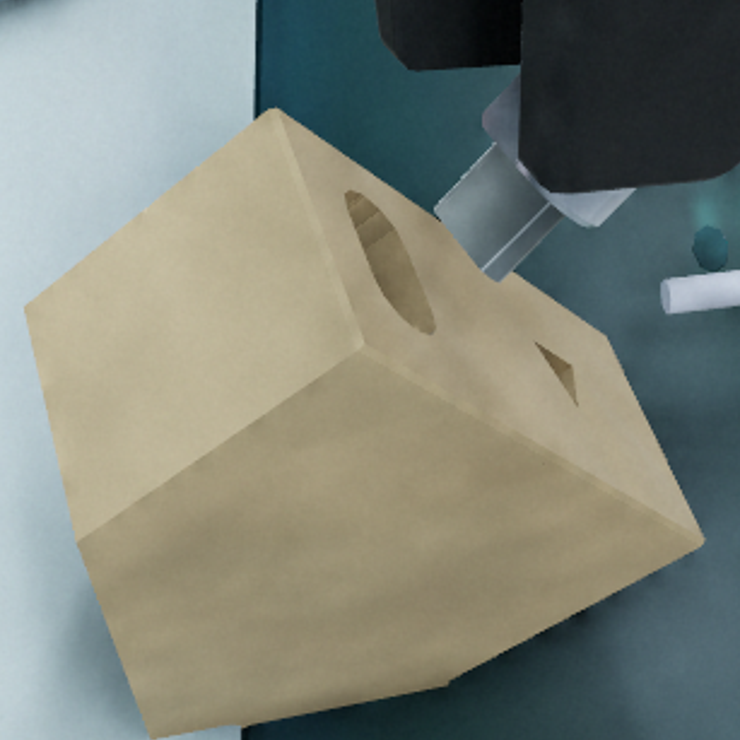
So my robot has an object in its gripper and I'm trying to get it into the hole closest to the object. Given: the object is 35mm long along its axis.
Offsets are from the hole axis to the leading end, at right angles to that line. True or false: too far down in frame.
True

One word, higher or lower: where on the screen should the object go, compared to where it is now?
higher

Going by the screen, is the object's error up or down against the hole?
The error is down on the screen.

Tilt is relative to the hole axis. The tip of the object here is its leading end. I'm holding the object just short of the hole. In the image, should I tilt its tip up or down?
Up

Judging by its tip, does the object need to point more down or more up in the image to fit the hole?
up

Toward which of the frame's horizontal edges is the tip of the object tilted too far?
Toward the bottom edge

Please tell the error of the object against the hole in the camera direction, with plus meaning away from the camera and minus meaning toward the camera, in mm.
-2.3 mm

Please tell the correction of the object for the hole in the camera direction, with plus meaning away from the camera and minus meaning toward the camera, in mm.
+2.3 mm

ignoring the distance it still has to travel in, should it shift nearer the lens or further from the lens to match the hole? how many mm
further from the lens, 2.3 mm

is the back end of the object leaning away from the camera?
yes

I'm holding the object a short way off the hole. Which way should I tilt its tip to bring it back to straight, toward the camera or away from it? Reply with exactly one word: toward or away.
away
